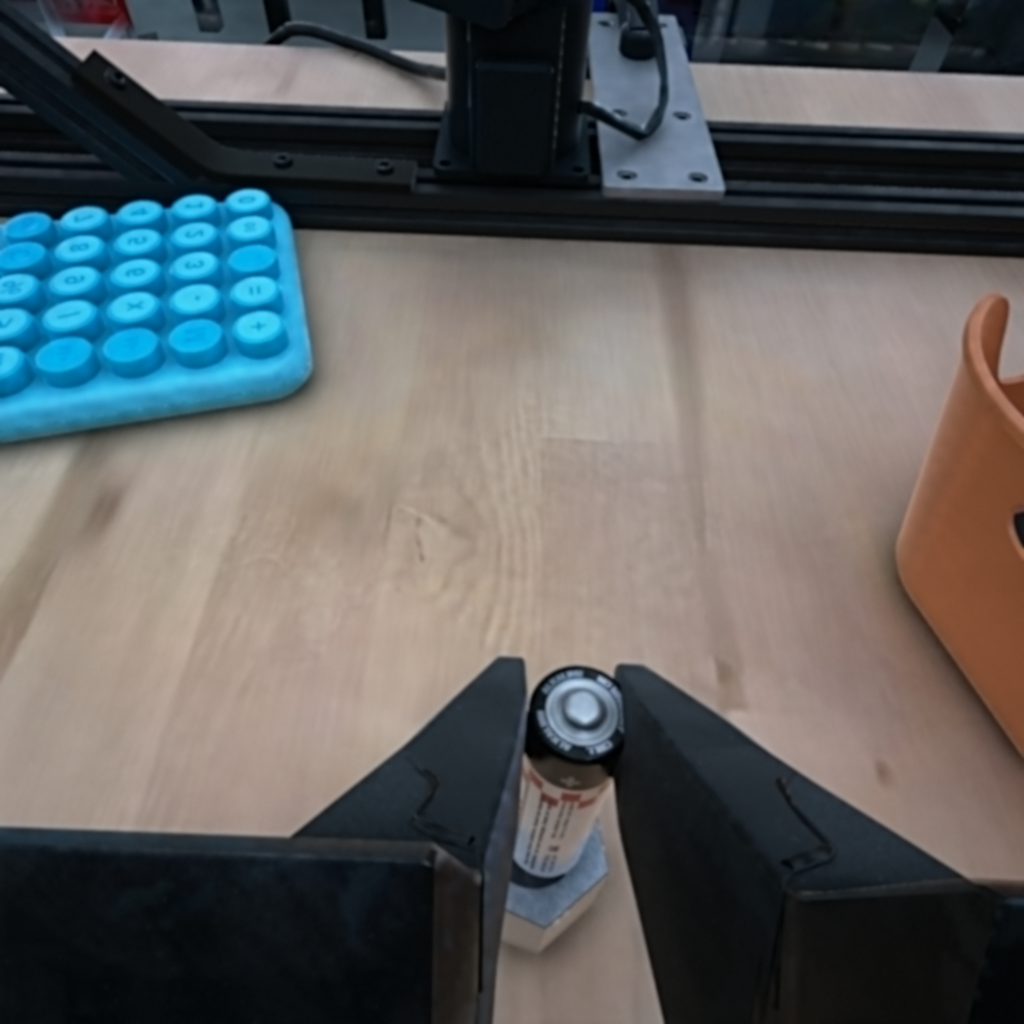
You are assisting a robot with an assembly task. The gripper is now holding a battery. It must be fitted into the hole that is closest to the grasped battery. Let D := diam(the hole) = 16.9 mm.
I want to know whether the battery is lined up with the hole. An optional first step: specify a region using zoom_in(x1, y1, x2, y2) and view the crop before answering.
zoom_in(400, 660, 650, 910)
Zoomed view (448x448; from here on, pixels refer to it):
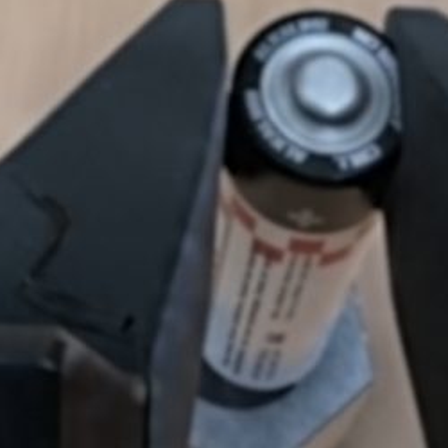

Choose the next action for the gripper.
Swing the battery's top 2.4° left and 4.2° toward the bottom of the picture, pivoting on its leading end. Move the battery 1.9 mm left. Then guide it straight in.

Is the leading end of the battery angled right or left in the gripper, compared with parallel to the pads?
Left

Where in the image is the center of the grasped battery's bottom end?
[260, 315]

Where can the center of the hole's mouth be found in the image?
[238, 321]

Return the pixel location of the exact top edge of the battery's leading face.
[257, 245]

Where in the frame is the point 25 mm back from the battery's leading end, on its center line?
[288, 218]

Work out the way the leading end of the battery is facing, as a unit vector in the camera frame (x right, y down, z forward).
[-0.07, 0.66, 0.74]

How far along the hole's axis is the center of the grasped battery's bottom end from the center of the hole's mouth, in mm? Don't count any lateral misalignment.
Can't tell exactly when looking along the axis: roughly 0 to 8 mm. A side view would settle it.

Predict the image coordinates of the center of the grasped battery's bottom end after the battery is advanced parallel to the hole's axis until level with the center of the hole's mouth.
[257, 328]

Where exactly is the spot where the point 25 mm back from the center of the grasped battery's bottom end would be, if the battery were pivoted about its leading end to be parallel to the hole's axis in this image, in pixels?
[277, 239]

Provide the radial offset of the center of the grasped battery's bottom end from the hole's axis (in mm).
2.1 mm
